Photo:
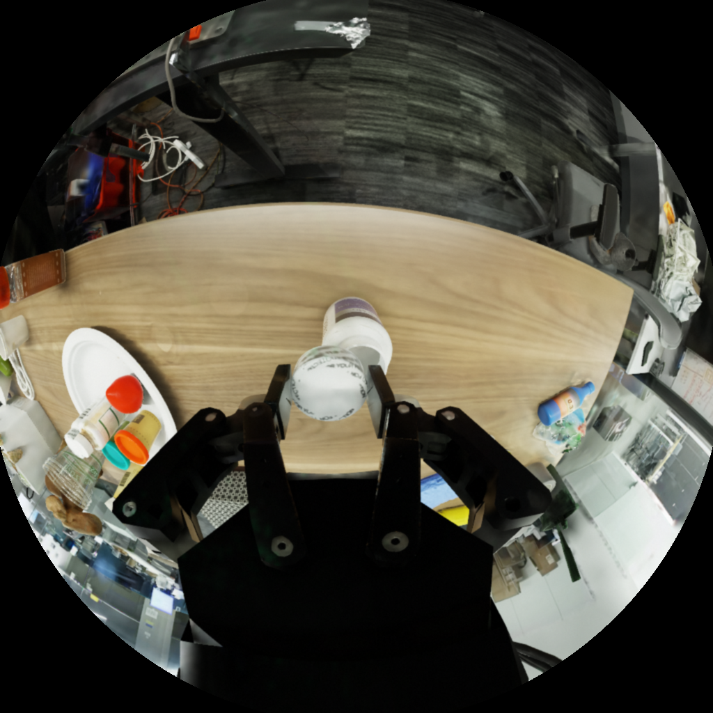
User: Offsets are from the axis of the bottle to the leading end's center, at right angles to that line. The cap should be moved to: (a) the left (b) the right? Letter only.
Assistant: b
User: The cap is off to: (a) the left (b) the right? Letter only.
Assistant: a
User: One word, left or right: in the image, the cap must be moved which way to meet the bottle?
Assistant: right
